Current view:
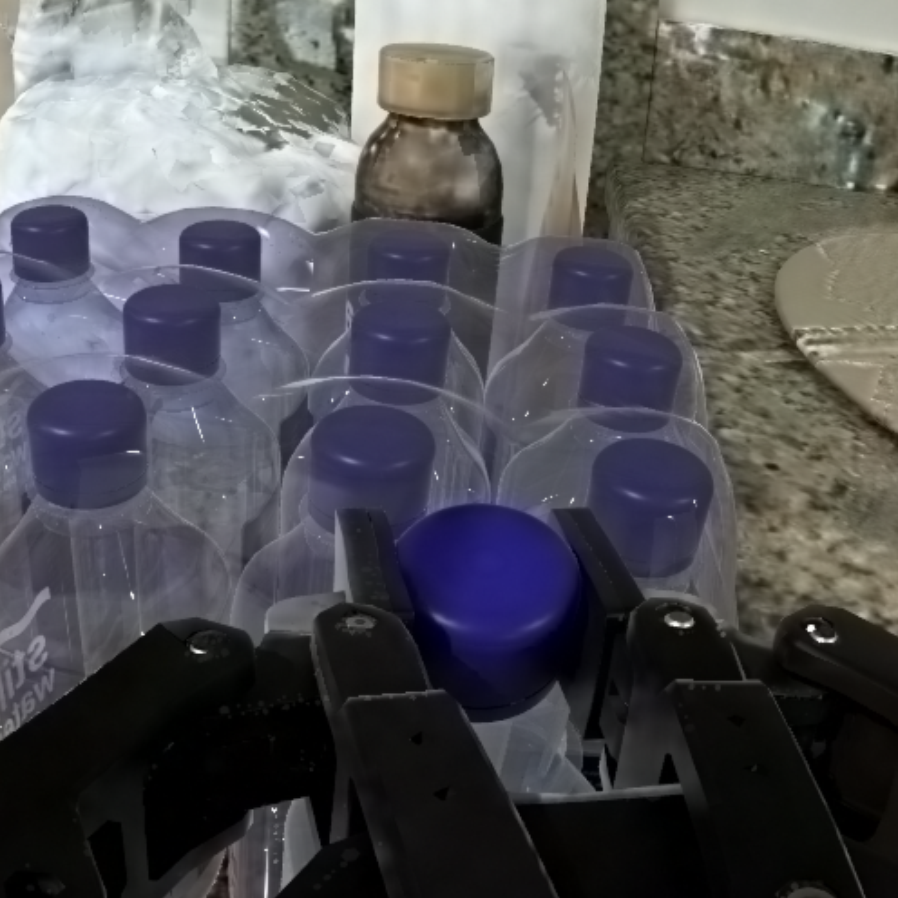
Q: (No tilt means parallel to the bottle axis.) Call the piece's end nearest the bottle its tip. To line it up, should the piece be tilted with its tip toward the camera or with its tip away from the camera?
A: Tilt it 9° with its tip toward the camera.

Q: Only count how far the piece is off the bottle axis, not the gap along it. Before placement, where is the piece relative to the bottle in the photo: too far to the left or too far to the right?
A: It's too far to the left.

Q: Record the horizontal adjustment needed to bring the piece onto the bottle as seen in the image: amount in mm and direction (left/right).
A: 6.6 mm right

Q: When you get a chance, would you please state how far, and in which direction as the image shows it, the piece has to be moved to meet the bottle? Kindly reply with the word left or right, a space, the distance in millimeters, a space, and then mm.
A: right 6.6 mm
